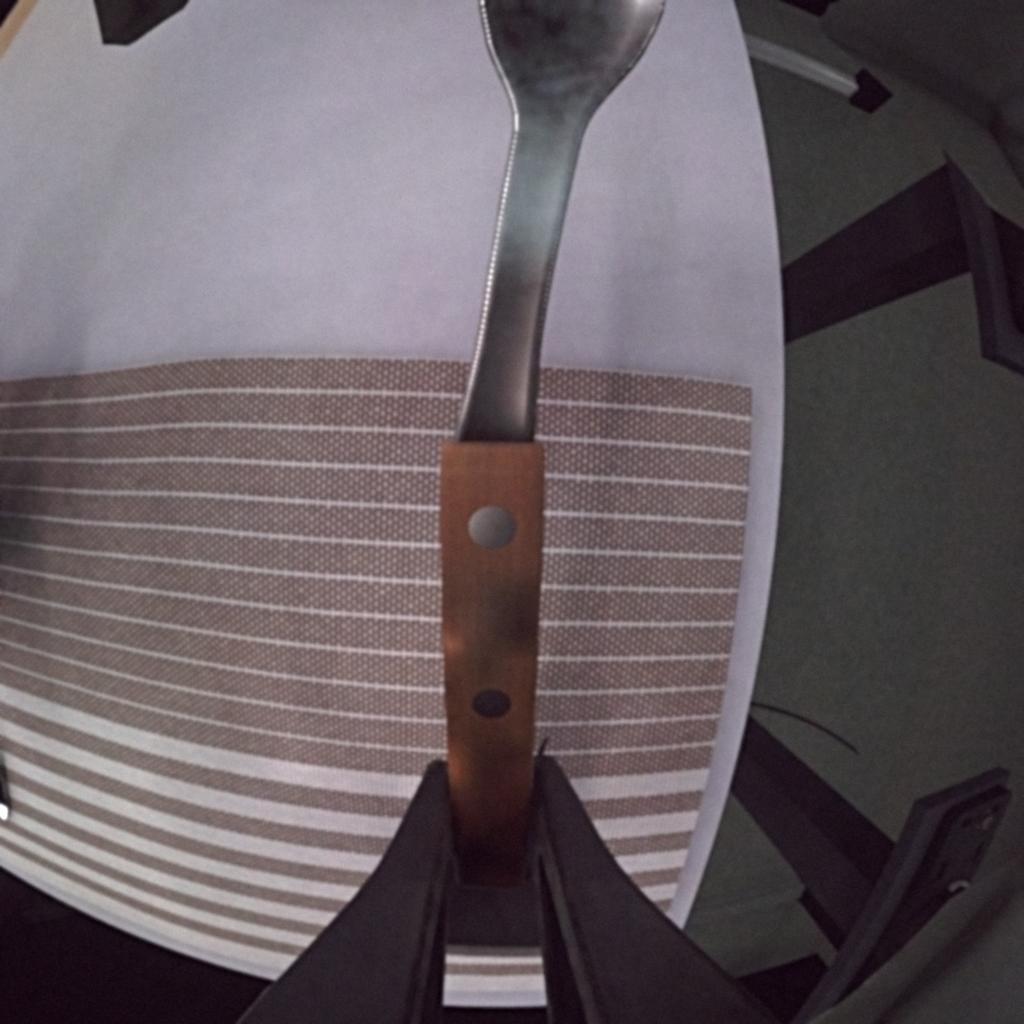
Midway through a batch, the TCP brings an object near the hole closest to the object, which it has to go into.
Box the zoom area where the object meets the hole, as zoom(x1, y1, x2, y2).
zoom(390, 680, 670, 960)
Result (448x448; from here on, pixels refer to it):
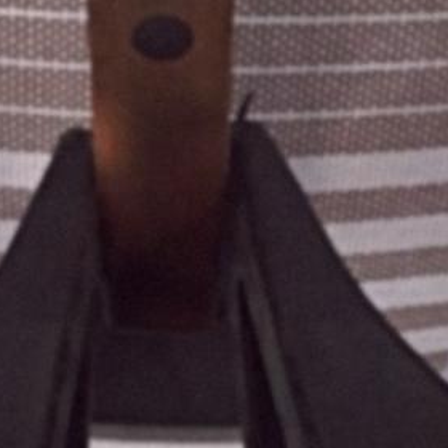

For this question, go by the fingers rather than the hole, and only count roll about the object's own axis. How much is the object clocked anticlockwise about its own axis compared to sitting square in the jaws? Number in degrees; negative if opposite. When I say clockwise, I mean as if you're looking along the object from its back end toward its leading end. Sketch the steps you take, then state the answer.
Across its leading end, its midline runs from (111,304) to (210,307)
Square in the fingers, that would run from (111,305) to (210,306)
So it's rolled about 2° clockwise
=> -2

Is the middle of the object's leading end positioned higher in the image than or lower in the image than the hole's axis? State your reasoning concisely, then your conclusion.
Leading end at (161,306), hole at (176,286)
Gap along the axis ≈ 15.2 mm
Pushed straight in, it lands at (160,326)
Its miss has a component of 40.9 px toward the bottom of the picture
Scale that way ≈ 5.69 px/mm
Offset = 40.9 / 5.69 = 7.2 mm
=> Lower

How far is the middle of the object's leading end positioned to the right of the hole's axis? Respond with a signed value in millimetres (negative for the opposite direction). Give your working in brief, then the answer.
Leading end at (161,306), hole at (176,286)
Gap along the axis ≈ 15.2 mm
Pushed straight in, it lands at (160,326)
Its miss has a component of 15.0 px to the left
Scale that way ≈ 6.35 px/mm
Offset = 15.0 / 6.35 = 2.4 mm
=> -2.4

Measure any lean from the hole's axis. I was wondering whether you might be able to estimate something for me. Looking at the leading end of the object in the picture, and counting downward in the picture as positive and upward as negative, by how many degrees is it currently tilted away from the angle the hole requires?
+15°

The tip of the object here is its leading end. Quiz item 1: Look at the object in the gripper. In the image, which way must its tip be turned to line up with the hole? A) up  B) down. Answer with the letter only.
A

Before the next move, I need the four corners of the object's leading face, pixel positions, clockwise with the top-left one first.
(113,274), (210,278), (211,337), (109,334)

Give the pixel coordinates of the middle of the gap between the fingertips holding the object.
(162,153)

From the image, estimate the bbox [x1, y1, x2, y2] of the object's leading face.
[109, 274, 211, 337]

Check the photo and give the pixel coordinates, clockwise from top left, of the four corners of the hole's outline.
(127,249), (226,251), (227,322), (124,320)

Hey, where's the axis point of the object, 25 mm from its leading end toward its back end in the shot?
(163,211)

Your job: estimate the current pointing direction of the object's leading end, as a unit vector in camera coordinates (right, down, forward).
[-0.04, 0.93, 0.36]

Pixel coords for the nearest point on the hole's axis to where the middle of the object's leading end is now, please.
(178,261)
